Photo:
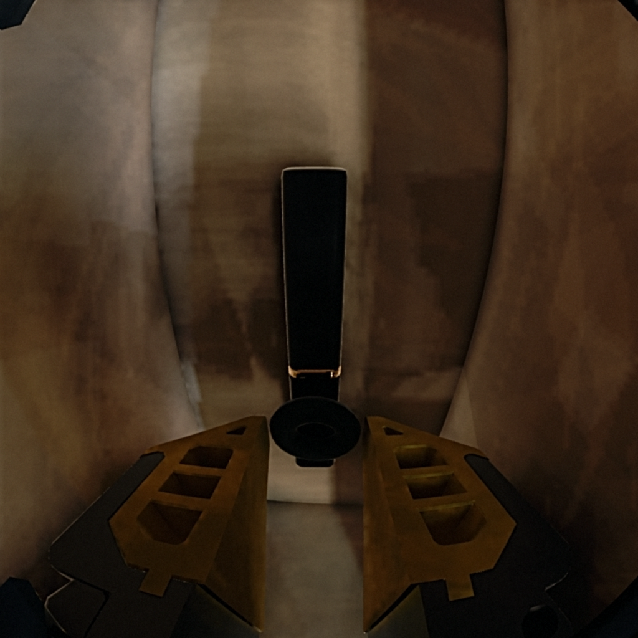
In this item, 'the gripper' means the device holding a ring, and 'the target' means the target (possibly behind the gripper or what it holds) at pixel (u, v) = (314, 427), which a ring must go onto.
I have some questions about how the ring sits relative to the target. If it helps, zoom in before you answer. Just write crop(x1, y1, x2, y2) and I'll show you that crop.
crop(210, 220, 490, 500)
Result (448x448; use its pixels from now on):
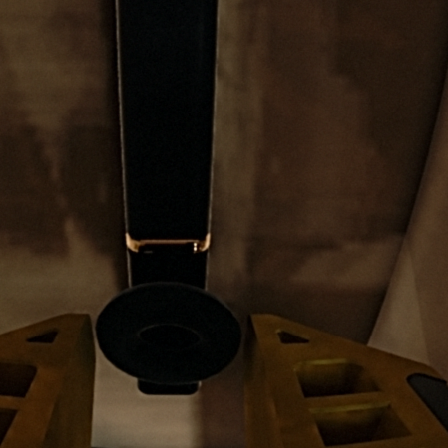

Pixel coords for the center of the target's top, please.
(167, 332)

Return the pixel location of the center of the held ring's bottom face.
(169, 323)

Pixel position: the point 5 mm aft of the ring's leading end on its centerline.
(168, 345)

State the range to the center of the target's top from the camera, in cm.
10.5 cm

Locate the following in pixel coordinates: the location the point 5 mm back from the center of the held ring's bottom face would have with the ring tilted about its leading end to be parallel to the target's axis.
(169, 343)

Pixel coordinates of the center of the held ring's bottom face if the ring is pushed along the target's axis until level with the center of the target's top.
(169, 308)

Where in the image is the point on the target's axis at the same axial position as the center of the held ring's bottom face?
(167, 347)

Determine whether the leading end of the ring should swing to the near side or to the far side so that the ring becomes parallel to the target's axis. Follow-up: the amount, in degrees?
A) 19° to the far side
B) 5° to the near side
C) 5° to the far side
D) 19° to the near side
C

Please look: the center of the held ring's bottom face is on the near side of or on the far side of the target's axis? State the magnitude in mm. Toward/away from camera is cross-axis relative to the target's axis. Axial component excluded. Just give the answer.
7 mm to the near side

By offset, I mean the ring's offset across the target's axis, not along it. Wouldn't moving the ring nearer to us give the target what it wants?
No
